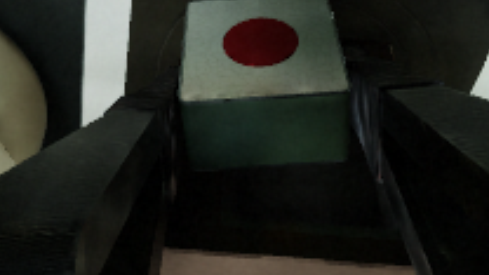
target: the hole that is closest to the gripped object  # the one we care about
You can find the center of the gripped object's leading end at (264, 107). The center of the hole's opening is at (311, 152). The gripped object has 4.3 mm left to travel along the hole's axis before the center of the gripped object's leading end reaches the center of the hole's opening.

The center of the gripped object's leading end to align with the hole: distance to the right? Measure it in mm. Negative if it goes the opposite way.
13.4
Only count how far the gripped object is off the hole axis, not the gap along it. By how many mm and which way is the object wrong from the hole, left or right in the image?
13.4 mm left
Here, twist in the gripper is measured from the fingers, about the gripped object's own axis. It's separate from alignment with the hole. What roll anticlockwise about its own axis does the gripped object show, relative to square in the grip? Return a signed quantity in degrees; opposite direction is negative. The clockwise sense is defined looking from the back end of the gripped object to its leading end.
-0.7
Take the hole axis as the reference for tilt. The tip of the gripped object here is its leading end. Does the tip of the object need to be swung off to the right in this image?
No.
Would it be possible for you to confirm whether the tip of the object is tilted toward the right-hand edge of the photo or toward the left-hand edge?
It is tilted toward the right-hand edge.
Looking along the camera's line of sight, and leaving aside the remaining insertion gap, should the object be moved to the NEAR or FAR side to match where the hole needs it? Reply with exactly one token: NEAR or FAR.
NEAR
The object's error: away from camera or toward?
Away from the camera.
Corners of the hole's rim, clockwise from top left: (237, 89), (375, 101), (403, 230), (231, 217)
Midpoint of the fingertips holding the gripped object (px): (261, 70)
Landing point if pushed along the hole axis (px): (262, 119)
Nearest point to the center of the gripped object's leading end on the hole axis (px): (313, 140)
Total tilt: 8.7°
